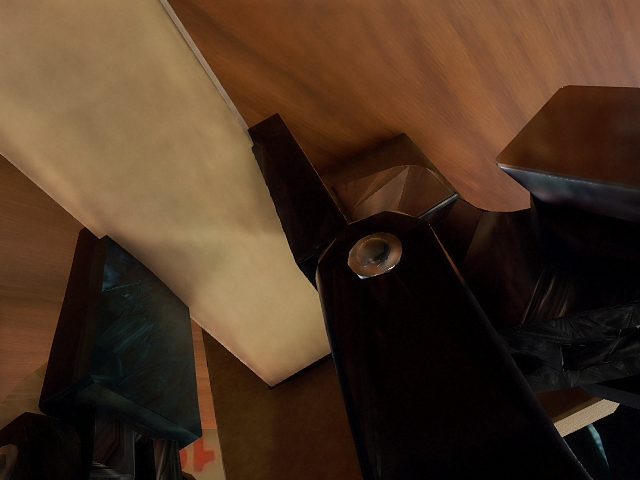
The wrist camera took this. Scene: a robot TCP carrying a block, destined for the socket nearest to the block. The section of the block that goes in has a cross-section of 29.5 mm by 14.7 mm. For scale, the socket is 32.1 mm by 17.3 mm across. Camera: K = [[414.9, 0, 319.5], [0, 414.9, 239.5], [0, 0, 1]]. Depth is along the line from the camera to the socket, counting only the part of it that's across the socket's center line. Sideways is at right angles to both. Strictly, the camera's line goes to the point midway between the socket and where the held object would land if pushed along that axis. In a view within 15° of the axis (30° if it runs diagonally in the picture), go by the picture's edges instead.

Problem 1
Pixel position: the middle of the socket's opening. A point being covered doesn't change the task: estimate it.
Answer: [314, 334]
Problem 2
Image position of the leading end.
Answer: [314, 336]
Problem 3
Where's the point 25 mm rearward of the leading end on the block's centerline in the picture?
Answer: [264, 280]
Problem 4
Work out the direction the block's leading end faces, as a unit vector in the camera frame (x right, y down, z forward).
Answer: [0.43, 0.65, 0.63]
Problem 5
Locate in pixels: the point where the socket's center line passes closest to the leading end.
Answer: [311, 330]
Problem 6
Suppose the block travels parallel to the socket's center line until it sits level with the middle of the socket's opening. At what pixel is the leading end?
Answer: [317, 339]
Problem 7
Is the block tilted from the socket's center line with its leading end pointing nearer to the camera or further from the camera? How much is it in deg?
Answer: 9° nearer
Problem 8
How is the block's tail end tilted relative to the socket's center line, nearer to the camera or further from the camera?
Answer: further
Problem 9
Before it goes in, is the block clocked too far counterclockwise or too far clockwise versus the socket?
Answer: counterclockwise
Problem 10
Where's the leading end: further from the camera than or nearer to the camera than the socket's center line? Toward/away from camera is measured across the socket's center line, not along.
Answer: nearer
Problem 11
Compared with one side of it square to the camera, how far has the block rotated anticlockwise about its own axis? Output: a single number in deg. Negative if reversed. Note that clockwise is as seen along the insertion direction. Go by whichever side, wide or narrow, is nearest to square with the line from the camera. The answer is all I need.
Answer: -15
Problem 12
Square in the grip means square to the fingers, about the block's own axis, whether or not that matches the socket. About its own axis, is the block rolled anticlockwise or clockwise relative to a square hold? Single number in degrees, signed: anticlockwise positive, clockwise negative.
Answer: 1
